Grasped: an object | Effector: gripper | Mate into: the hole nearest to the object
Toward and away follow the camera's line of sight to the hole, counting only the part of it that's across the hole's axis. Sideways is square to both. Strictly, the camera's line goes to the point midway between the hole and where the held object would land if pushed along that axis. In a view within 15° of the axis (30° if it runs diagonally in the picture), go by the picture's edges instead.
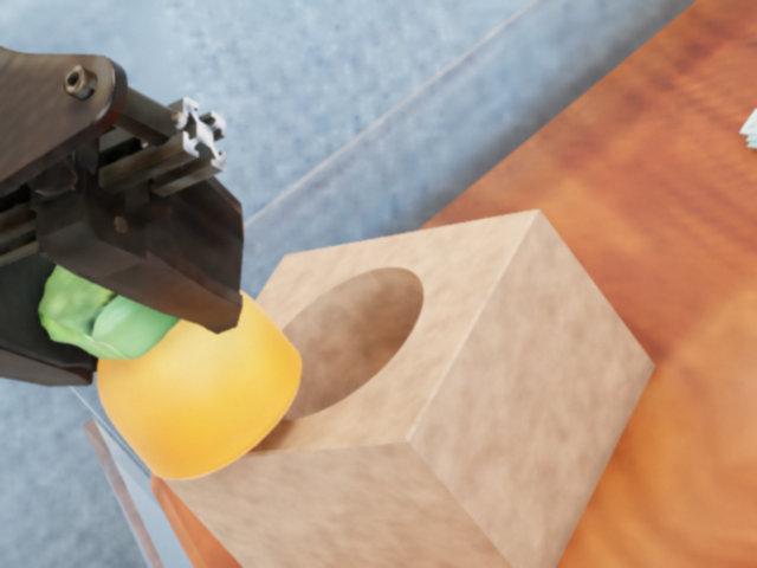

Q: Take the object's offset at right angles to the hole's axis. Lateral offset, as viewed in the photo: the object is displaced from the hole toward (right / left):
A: Left
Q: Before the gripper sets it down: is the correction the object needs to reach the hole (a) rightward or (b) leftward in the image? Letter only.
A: a
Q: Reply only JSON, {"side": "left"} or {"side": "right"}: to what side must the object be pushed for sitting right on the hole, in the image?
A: {"side": "right"}
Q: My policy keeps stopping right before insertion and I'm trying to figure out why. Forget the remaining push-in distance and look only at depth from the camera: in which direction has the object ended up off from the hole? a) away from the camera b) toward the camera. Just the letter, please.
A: b
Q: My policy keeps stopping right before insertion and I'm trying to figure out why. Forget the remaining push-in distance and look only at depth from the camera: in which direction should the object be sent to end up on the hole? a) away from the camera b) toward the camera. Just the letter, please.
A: a
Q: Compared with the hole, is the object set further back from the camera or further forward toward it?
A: Further forward
